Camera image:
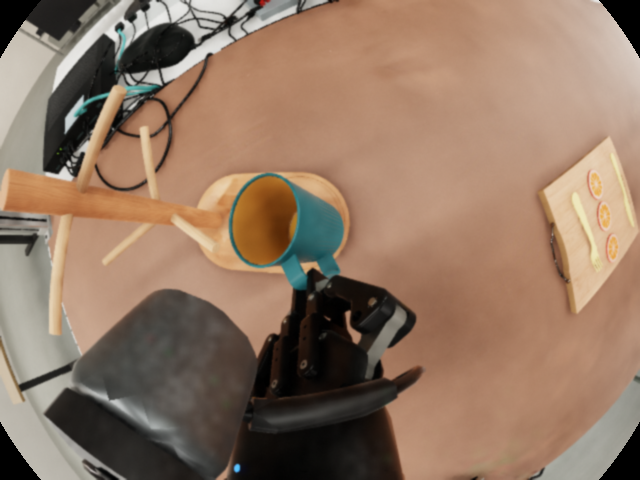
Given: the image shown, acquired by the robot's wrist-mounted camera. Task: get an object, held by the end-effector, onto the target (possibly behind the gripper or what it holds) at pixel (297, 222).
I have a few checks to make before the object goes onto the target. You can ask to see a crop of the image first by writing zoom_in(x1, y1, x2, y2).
zoom_in(190, 100, 410, 320)
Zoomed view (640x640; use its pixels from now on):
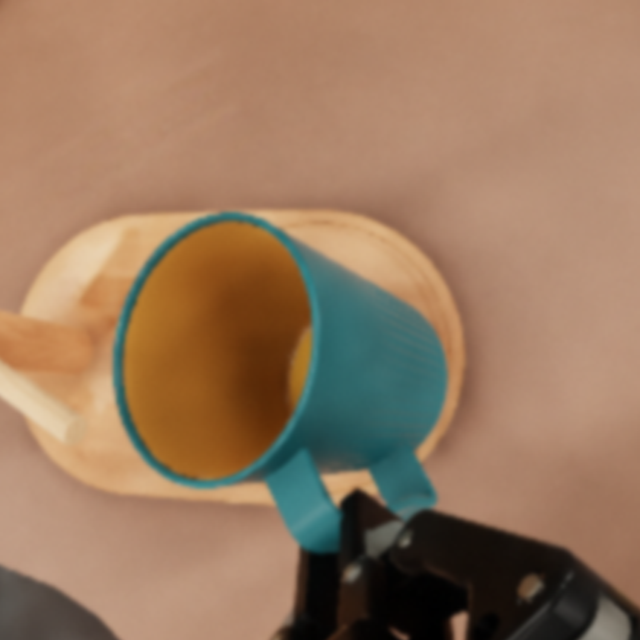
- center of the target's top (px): [312, 356]
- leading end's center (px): [370, 382]
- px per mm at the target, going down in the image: 2.3
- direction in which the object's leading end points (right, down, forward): [0.49, 0.07, 0.87]
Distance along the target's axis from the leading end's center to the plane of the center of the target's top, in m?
Unclear from nearly end-on: about 0.0110 to 0.0440 m. A look from the side would help.
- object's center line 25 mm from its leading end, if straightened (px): [362, 379]
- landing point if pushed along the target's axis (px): [377, 384]
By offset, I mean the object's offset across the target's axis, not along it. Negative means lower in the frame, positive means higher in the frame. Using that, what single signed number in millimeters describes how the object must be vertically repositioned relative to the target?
+12.5 mm
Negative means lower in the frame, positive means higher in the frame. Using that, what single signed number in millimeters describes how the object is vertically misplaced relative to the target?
-12.5 mm
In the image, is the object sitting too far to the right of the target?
Yes
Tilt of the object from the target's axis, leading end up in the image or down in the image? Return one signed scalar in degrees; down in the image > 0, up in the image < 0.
4
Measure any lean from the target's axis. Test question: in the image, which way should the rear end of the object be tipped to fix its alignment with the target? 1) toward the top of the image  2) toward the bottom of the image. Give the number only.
2
